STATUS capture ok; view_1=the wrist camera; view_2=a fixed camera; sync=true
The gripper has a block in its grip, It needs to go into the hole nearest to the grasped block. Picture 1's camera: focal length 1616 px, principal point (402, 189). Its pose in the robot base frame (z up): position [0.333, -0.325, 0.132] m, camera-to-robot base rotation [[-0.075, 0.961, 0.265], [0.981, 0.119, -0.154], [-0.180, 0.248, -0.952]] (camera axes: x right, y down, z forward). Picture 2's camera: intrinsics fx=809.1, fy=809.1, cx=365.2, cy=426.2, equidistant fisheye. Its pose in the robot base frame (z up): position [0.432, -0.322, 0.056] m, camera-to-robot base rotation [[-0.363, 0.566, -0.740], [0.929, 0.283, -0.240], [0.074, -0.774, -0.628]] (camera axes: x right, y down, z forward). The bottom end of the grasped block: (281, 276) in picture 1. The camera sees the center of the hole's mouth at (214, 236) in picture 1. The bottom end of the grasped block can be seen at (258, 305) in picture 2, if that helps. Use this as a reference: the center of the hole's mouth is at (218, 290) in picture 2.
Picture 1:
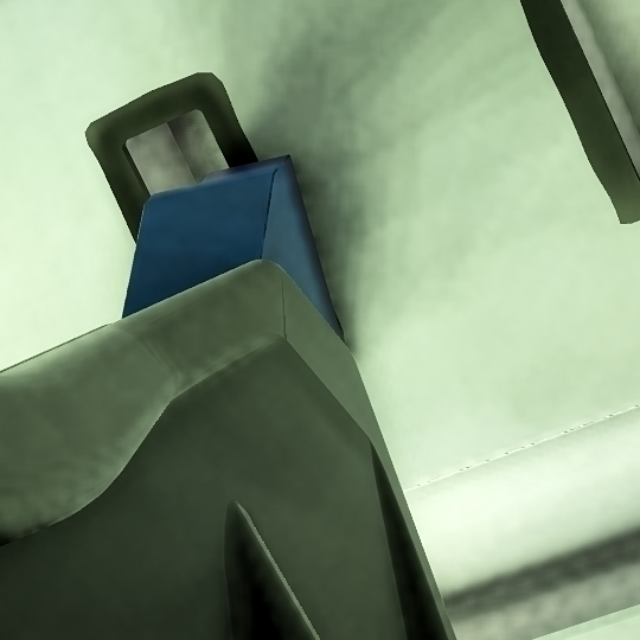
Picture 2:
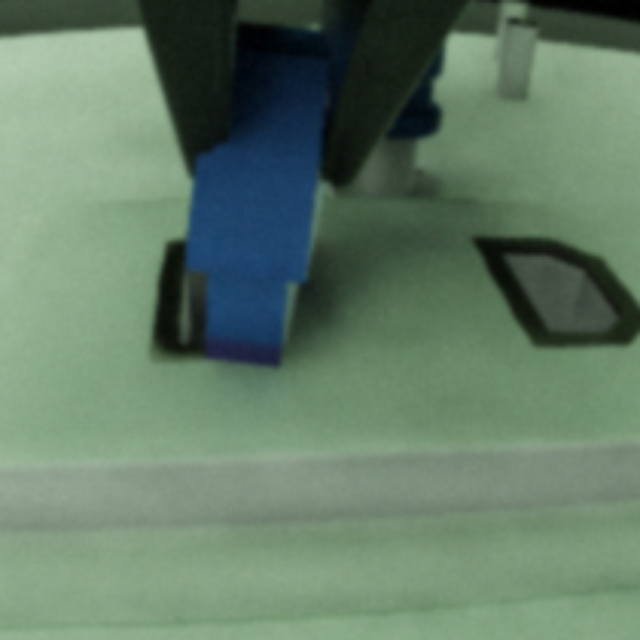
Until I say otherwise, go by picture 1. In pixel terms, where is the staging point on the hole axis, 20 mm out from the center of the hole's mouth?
(126, 319)
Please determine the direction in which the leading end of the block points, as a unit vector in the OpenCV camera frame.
[0.11, -0.27, 0.96]
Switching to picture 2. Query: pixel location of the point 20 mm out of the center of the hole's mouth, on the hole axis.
(215, 98)
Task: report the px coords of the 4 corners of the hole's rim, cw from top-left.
(185, 248), (252, 246), (258, 341), (176, 344)
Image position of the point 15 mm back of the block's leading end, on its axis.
(269, 161)
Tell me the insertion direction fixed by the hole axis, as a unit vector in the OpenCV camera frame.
[-0.07, 0.77, 0.63]
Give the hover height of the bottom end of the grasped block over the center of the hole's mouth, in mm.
0.9 mm
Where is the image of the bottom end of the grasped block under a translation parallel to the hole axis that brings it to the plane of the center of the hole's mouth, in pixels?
(258, 313)
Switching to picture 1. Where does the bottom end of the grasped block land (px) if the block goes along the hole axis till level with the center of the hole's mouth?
(284, 272)
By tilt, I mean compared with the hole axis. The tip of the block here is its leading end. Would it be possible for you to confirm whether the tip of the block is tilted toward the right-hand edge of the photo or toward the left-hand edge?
It is tilted toward the left-hand edge.
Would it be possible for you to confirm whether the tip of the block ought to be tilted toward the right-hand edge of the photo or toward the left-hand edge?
It ought to be tilted toward the right-hand edge.
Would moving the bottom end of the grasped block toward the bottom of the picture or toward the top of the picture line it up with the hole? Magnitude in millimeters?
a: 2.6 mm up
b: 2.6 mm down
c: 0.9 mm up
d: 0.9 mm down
a
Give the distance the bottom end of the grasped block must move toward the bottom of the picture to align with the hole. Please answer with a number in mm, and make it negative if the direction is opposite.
-2.6
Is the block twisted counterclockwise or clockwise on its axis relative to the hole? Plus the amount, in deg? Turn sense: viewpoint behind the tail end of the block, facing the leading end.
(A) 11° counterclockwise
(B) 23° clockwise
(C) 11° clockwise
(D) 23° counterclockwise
C
